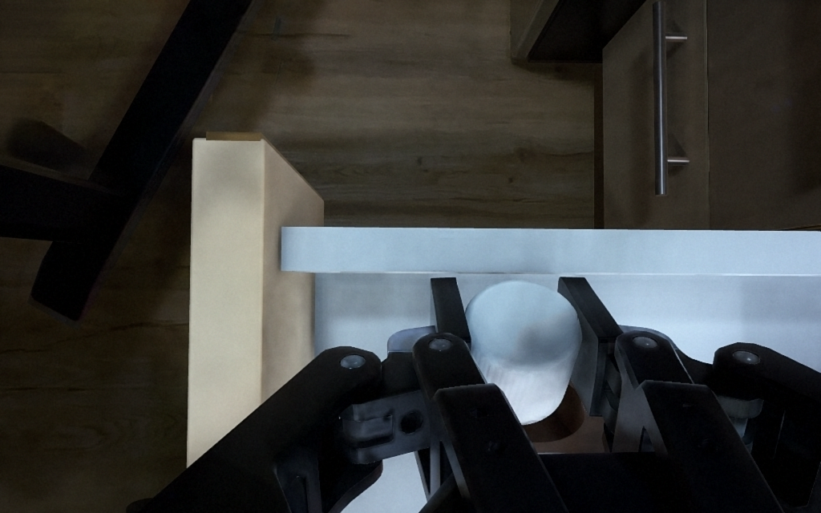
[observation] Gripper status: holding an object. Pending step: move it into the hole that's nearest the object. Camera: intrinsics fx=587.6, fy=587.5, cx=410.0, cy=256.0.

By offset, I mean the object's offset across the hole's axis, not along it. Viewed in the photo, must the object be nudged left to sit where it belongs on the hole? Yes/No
No
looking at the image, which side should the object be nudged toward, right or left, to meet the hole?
right
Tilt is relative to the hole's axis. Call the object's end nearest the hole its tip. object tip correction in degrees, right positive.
3
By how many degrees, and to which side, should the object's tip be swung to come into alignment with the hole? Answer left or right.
3 degrees, right
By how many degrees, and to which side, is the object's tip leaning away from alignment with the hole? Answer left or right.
3 degrees, left
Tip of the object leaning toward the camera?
No
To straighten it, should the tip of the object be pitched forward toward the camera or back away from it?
The tip should be pitched forward toward the camera.
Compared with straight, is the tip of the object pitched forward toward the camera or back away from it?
The tip is pitched back away from the camera.
